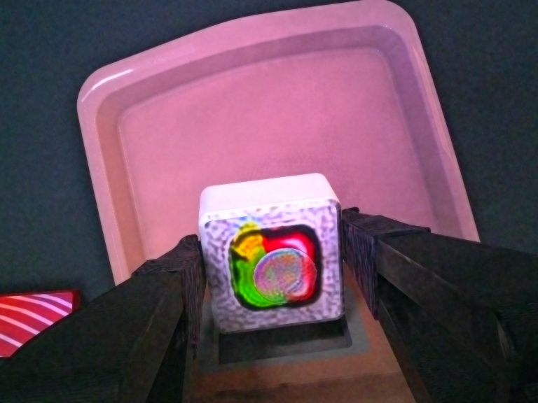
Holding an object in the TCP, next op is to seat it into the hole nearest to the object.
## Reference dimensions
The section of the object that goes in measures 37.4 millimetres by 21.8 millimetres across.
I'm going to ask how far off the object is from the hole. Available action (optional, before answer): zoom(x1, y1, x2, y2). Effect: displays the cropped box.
zoom(140, 93, 450, 403)
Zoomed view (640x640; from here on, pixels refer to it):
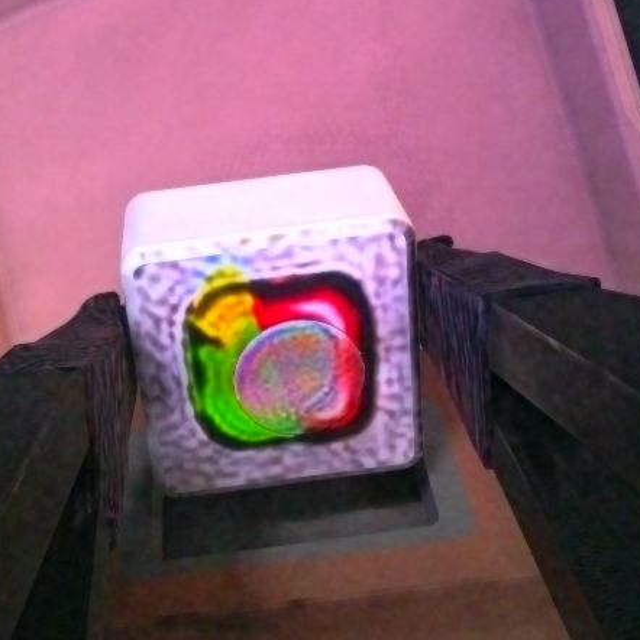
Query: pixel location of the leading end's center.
(285,447)
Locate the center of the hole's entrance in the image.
(288,481)
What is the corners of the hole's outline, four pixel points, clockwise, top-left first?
(153,441), (409,410), (442,525), (151,562)
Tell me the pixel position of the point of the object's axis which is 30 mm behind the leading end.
(266,258)
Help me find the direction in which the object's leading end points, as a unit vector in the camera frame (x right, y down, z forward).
[0.09, 0.93, 0.36]
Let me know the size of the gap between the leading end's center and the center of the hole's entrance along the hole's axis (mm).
3 mm
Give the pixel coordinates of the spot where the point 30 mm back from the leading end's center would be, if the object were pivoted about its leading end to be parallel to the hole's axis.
(265,276)
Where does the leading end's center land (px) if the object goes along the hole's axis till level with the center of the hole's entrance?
(287,464)
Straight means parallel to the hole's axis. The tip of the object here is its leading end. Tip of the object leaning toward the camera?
Yes
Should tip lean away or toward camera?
away
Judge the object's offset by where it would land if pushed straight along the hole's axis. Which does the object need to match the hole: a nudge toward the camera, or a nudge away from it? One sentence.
It needs a nudge toward the camera.
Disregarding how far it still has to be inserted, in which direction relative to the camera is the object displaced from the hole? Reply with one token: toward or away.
away
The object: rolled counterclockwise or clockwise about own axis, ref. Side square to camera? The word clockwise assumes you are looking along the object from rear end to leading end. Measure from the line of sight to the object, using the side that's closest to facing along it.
Counterclockwise
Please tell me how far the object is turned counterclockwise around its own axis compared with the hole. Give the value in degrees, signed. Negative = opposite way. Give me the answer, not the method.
2
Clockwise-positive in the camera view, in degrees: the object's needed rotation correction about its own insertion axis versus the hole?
2°
